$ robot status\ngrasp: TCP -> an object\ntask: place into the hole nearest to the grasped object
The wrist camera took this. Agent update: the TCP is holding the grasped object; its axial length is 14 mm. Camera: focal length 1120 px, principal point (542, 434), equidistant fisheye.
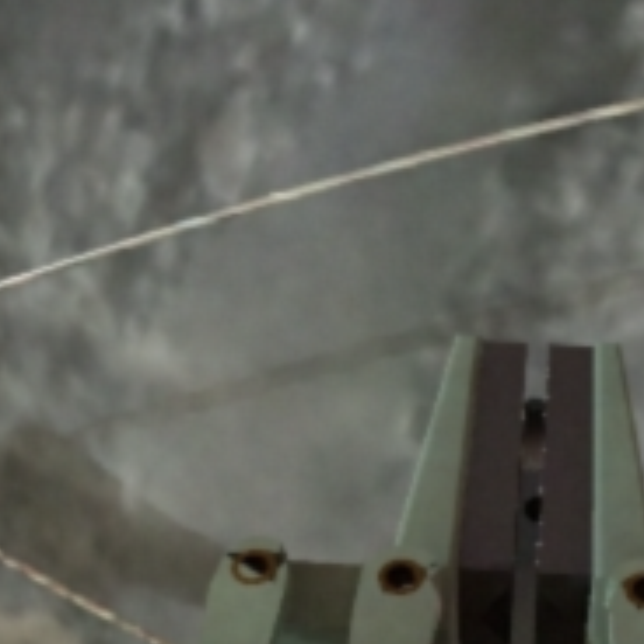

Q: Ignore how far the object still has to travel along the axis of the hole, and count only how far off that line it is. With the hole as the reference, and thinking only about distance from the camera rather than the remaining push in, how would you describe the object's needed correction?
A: Closer to the camera
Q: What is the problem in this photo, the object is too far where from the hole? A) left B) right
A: A
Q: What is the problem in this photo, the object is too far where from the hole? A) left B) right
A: A
